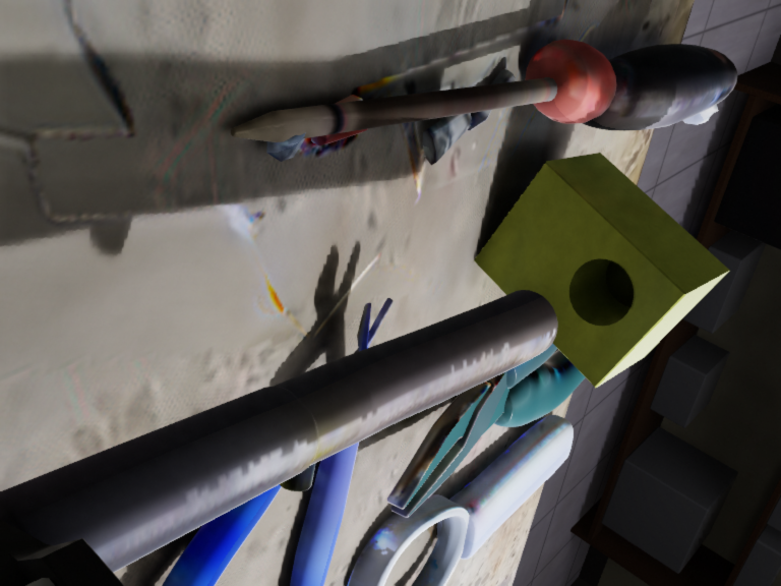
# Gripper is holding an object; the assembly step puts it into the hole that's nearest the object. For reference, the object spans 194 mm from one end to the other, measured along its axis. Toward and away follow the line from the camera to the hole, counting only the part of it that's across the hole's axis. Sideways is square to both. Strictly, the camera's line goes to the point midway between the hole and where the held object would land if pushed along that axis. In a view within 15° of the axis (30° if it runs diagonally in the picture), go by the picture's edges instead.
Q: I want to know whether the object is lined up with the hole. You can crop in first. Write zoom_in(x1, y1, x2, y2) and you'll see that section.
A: zoom_in(380, 180, 710, 510)
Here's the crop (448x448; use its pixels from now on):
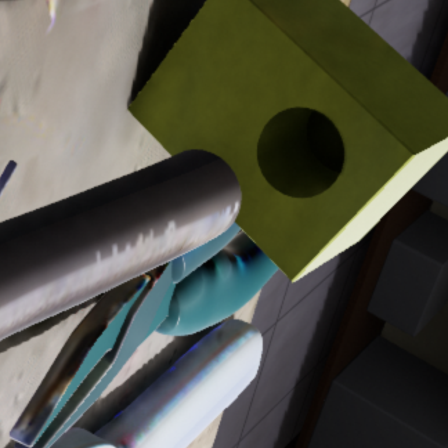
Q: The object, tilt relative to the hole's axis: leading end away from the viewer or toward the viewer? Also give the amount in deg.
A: 1° toward
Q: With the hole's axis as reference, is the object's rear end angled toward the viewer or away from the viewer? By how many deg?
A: 1° away
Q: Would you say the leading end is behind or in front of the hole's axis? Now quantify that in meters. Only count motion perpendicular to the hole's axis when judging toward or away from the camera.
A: 0.0047 m behind
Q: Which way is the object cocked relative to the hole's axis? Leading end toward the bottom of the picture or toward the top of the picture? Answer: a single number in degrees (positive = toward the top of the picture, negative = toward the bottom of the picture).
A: 0
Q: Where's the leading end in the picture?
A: (200, 192)
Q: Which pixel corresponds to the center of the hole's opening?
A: (299, 152)
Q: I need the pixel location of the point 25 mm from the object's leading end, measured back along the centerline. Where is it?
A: (127, 226)
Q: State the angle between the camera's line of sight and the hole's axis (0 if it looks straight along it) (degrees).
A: 28
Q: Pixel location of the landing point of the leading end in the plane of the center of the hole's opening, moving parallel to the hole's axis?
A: (279, 157)
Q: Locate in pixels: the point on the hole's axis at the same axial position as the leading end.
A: (220, 187)
